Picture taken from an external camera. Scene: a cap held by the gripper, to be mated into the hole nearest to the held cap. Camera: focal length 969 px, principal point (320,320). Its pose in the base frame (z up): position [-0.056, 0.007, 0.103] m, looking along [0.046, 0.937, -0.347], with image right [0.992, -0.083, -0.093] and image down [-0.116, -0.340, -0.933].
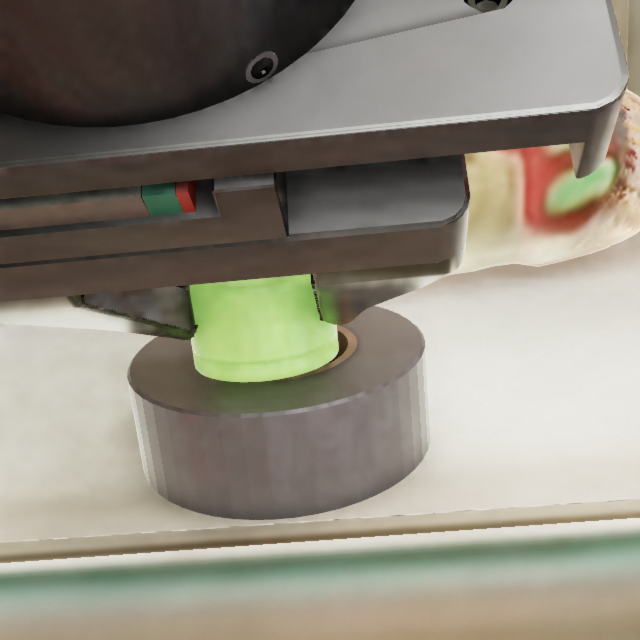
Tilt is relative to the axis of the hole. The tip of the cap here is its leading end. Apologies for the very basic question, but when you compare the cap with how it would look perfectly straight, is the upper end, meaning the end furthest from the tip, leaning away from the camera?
Yes
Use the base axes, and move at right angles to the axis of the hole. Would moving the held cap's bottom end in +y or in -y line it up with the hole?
+y
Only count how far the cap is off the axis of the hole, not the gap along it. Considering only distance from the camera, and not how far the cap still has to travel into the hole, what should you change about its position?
Move it farther from the camera
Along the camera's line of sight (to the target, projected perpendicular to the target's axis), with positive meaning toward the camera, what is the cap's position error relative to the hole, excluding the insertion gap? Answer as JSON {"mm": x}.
{"mm": 16}
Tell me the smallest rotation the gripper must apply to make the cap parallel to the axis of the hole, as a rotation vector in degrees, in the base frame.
[3, 0, 0]
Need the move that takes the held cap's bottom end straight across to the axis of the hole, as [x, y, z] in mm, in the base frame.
[2.0, 16.0, 0.0]
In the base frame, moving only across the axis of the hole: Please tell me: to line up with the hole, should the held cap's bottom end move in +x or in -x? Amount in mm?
+x, 2 mm
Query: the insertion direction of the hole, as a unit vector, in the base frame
[0.00, 0.00, -1.00]
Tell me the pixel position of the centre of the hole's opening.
(276,348)
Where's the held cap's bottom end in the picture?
(267,357)
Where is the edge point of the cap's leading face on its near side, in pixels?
(269,383)
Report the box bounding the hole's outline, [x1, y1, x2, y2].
[203, 322, 347, 378]
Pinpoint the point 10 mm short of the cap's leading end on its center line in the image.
(261,310)
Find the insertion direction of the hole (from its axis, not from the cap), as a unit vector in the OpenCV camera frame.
[0.09, 0.93, 0.35]
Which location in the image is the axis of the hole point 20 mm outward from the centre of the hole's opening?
(265,262)
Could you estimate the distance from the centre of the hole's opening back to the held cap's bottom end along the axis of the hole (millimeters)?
5 mm
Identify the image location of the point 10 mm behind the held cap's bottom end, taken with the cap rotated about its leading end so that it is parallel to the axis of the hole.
(261,311)
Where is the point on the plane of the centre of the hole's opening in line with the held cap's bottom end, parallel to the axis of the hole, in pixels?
(269,378)
